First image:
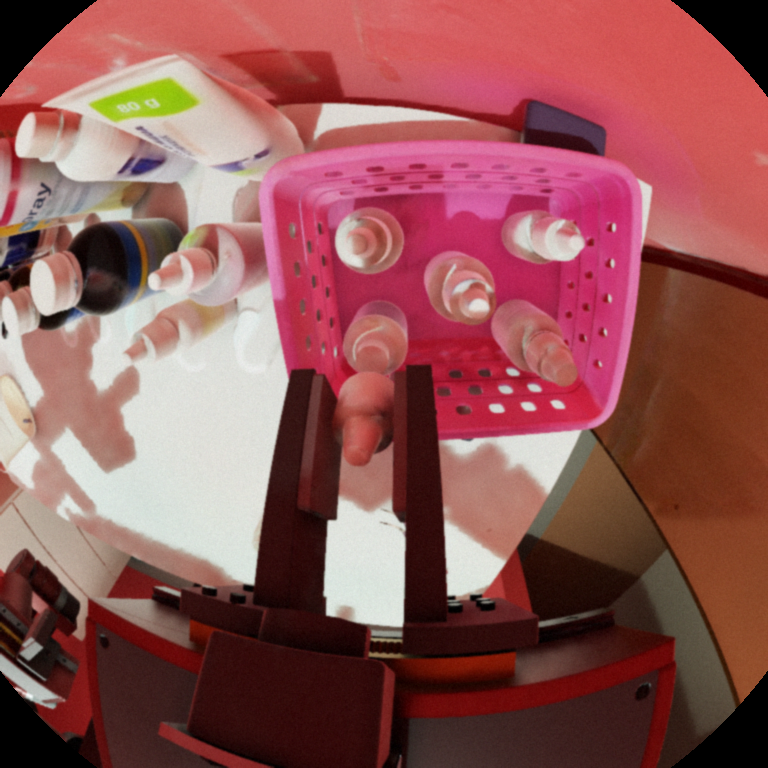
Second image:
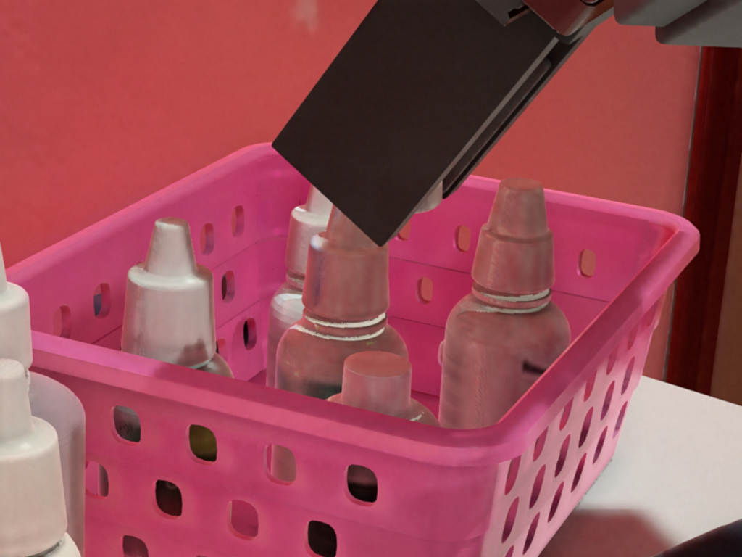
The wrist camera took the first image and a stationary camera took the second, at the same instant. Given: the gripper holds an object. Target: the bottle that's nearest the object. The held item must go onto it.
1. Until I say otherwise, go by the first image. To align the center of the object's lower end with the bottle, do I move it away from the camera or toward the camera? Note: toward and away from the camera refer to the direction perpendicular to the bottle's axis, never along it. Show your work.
The first image: leading end at [369, 399], bottle at [371, 361]
The second image: leading end at [390, 198], bottle at [378, 363]
Let g be the gap along the axis, d the offset away from the first image's camera, and s the offset to the right in the first image
s ≈ 2.4 mm
In the first image it looks 11.9 mm out along the axis: 0.4 g + 0.92 d - 0.02 s = 11.9
In the second image it looks 32.3 mm out along the axis: 0.92 g - 0.24 d + 0.3 s = 32.3
Solving: g = 33.9 mm, d = -1.7 mm
Answer: Away
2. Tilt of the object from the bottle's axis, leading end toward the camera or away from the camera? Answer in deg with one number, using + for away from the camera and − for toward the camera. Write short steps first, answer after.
Leading end at [369, 399]
20 mm back along its center line: [361, 436]
If it were straight, that would be at [362, 435]
The difference has a component of 1.2 px away from the camera
At about 2.97 px/mm, that's 1.2 / 2.97 = 0.4 mm
Its back end leans asin(0.4 / 20) = 1° that way, so its leading end points toward the camera
Answer: -1
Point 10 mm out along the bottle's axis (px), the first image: [369, 371]
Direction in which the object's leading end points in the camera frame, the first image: [0.08, -0.46, 0.88]
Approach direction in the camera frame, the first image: [0.06, -0.45, 0.89]
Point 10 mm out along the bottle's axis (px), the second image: [381, 317]
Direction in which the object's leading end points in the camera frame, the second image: [-0.07, 0.93, 0.37]
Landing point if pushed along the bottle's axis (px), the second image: [379, 357]
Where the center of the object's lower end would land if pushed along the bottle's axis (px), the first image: [378, 359]
